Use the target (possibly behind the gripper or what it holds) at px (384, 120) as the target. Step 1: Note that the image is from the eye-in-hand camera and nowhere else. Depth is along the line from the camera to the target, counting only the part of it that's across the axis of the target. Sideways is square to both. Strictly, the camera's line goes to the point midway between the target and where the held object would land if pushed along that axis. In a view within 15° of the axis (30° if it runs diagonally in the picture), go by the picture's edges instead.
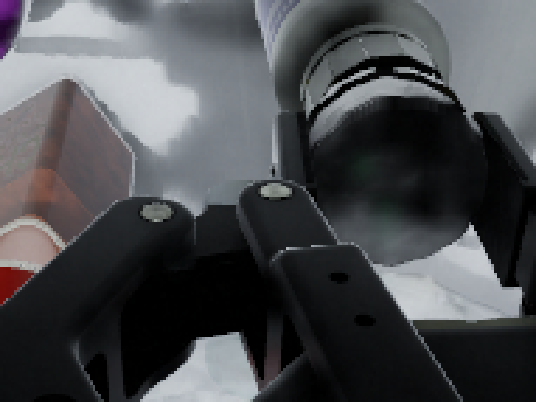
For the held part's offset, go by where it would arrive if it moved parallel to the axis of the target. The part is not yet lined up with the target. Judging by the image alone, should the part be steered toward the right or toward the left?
Toward the right
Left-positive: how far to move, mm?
-2.7 mm
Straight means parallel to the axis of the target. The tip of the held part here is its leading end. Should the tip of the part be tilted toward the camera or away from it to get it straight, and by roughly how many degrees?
Toward the camera, 11°
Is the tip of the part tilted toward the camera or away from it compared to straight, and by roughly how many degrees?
Away from the camera, 11°
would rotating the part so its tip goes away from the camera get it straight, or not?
no
